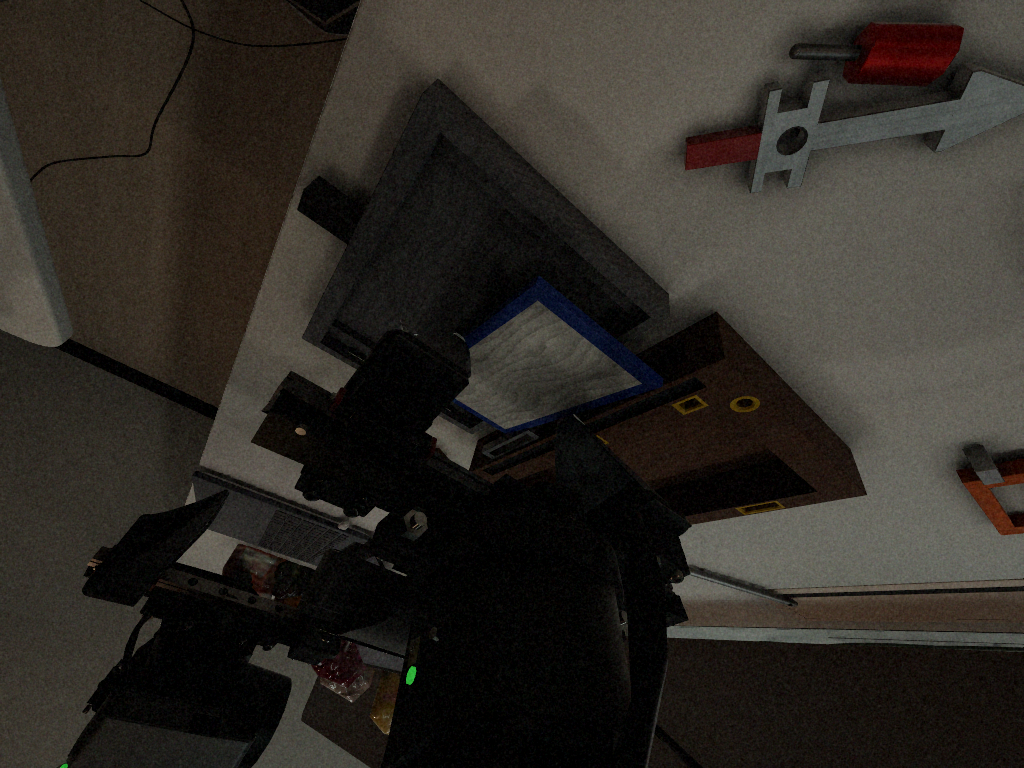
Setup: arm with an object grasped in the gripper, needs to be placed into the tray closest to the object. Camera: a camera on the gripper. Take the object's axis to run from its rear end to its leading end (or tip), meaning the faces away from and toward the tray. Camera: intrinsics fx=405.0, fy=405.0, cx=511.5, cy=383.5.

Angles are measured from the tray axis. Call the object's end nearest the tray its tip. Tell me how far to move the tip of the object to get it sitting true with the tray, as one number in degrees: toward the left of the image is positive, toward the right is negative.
4°
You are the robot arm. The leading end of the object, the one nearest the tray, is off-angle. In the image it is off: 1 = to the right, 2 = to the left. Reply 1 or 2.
1
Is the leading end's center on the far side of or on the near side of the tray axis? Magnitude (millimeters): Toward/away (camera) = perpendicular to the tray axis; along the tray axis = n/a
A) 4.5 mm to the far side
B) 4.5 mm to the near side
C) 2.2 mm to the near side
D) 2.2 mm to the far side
A
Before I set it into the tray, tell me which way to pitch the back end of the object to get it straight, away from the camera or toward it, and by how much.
Toward the camera by 8°
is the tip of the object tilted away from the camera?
no
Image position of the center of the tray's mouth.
(460, 331)
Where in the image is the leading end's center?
(520, 373)
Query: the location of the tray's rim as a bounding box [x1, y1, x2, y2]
[319, 130, 652, 429]
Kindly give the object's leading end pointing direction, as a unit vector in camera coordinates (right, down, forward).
[0.30, -0.81, 0.50]
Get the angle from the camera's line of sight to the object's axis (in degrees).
58
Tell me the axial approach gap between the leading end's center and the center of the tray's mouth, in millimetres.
10.3
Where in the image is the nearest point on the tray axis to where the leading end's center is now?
(454, 346)
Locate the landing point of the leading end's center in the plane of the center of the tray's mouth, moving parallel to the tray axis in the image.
(523, 359)
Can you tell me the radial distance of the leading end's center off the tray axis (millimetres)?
35.6
